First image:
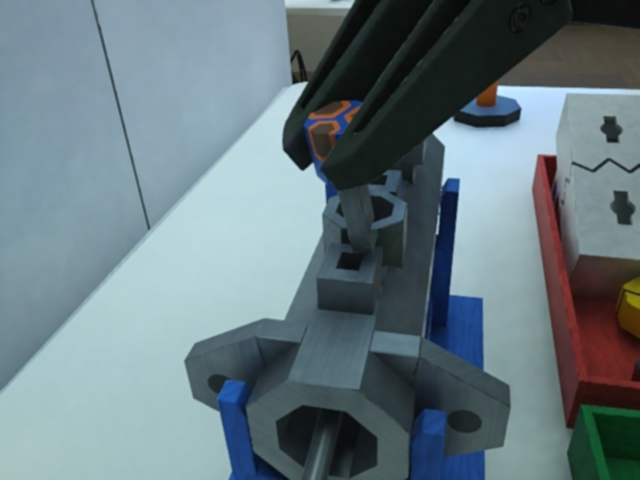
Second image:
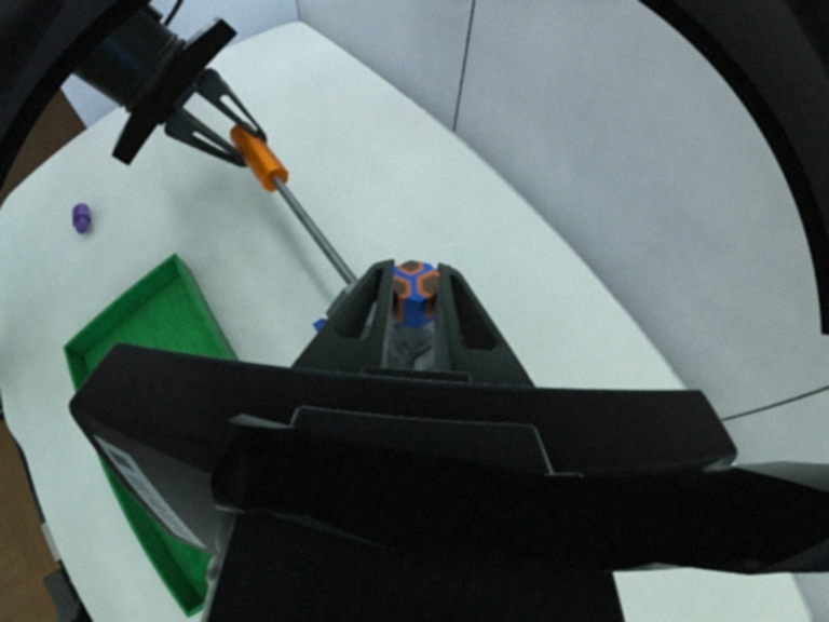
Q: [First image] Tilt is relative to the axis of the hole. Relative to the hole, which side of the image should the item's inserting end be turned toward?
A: Left

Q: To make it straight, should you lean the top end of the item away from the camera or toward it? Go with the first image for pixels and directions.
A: away

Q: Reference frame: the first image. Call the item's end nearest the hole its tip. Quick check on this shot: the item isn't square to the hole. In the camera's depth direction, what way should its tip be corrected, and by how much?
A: Toward the camera, 8.0°

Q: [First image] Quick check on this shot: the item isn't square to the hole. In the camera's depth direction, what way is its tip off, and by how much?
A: Away from the camera, 8.0°

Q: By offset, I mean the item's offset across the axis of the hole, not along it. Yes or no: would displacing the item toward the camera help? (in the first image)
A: Yes

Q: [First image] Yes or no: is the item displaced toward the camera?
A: No

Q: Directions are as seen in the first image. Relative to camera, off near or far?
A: Far

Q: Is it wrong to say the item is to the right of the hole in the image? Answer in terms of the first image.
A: No

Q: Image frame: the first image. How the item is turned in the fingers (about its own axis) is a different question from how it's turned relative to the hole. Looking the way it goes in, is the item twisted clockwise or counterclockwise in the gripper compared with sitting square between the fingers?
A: It's twisted counterclockwise in the gripper.

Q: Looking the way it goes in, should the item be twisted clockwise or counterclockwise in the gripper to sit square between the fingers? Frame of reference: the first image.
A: It should be twisted clockwise in the gripper.

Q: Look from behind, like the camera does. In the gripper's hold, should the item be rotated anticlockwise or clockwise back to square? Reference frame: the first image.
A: It should be rotated clockwise by 35.2 degrees.
